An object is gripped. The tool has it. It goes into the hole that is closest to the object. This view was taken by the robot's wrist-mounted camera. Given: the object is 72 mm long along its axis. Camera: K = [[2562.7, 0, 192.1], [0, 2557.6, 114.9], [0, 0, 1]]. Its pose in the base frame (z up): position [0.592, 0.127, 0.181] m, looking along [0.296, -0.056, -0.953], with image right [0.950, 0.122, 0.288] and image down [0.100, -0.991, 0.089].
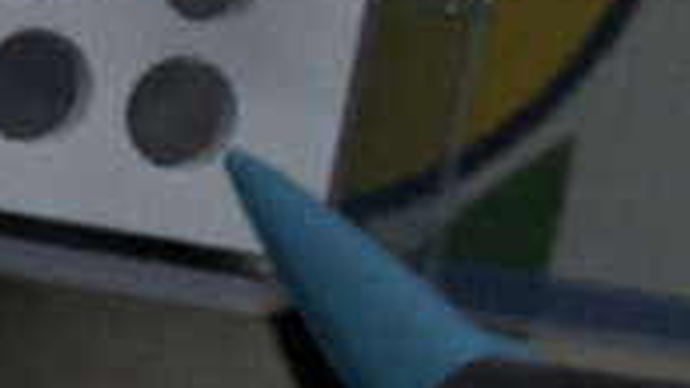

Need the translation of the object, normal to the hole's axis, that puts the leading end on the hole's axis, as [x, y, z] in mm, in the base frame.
[0.0, 1.6, 0.0]

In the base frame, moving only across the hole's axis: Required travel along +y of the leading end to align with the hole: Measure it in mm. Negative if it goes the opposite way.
+2

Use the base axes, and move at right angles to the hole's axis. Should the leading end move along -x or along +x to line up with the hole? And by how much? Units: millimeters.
0 mm

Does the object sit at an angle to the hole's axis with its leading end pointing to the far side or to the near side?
Far side

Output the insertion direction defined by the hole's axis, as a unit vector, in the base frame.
[0.00, 0.00, -1.00]

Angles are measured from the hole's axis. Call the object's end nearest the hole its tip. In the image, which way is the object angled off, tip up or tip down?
Tip up

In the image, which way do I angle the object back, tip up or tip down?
Tip down

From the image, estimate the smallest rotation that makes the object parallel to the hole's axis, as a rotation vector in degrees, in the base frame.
[-8, 5, 0]

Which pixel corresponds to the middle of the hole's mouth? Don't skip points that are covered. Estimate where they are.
(182, 116)

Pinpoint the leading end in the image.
(234, 158)

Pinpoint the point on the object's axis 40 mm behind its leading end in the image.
(395, 343)

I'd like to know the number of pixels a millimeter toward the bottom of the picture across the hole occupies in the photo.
14.5

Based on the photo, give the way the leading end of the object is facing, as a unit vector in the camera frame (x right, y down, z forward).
[-0.18, -0.21, 0.96]

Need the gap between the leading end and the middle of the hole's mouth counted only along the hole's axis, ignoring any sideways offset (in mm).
13 mm

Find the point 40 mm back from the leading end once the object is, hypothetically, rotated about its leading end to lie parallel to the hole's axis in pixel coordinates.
(479, 243)

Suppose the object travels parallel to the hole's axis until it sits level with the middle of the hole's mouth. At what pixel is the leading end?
(179, 139)

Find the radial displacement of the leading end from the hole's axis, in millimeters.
2 mm
